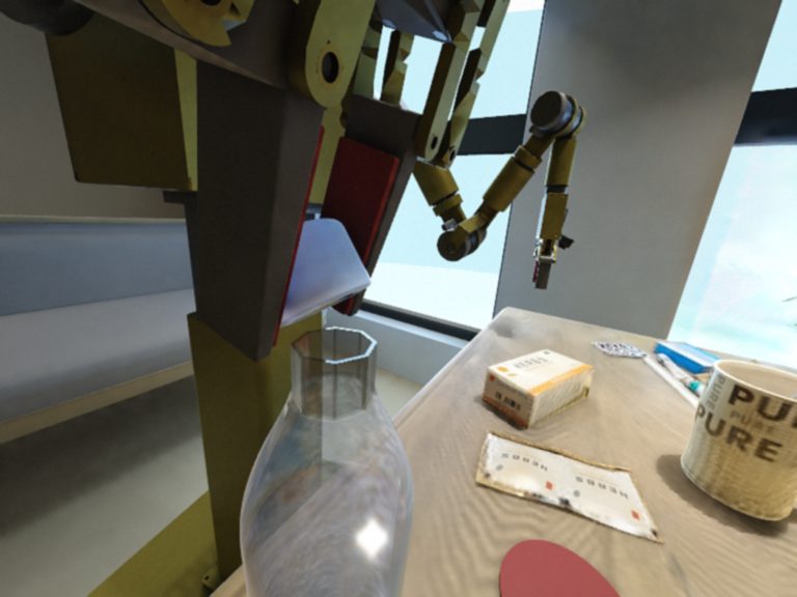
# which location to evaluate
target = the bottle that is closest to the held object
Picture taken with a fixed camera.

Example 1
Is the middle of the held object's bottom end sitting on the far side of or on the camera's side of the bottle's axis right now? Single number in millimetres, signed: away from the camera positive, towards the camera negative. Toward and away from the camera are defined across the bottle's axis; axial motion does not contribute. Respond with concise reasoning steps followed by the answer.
Bottom at (326, 306), bottle at (335, 342)
Gap along the axis ≈ 11.3 mm
Pushed straight on, it lands at (325, 340)
Its miss has a component of 2.4 px away from the camera
Scale that way ≈ 1.33 px/mm
Offset = 2.4 / 1.33 = 1.8 mm
Answer: 1.8
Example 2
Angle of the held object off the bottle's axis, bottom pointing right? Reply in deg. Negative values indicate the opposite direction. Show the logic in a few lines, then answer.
Bottom at (326, 306)
10 mm back along its center line: (312, 277)
If it were straight, that would be at (326, 275)
The difference has a component of 15.2 px left
At about 3.42 px/mm, that's 15.2 / 3.42 = 4.4 mm
Its back end leans asin(4.4 / 10) = 26° that way, so its bottom points right
Answer: 26
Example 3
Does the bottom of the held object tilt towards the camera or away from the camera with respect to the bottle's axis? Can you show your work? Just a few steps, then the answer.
If it were straight, the held object would be seen about 72° from end-on
It's seen about 93° from end-on
Its back end leans 93 - 72 = 21° away from the camera, so its bottom points towards the camera
Answer: towards
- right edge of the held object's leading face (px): (372, 285)
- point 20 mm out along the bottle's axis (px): (336, 280)
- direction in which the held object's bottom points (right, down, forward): [0.43, 0.90, 0.03]
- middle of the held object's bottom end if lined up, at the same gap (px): (335, 308)
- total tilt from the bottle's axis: 33°
